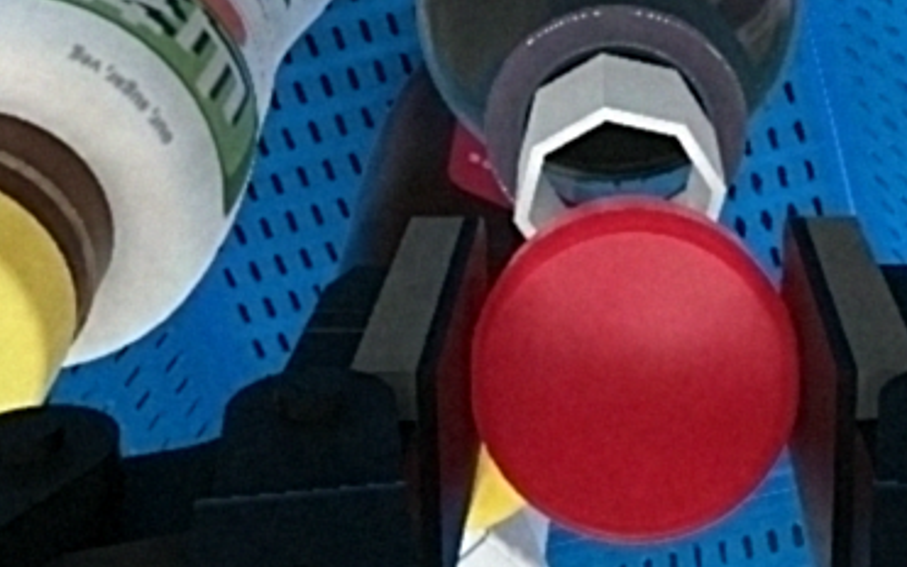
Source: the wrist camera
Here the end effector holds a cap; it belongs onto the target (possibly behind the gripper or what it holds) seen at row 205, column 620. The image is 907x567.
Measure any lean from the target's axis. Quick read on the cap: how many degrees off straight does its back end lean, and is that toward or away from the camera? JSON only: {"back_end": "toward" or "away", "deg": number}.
{"back_end": "toward", "deg": 22}
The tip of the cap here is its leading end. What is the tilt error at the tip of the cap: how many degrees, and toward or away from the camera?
22° away from the camera
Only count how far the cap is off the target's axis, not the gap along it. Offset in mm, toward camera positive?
-2.8 mm
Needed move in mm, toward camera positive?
2.8 mm
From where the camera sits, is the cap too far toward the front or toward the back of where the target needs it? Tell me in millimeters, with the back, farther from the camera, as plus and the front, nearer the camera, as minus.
+2.8 mm
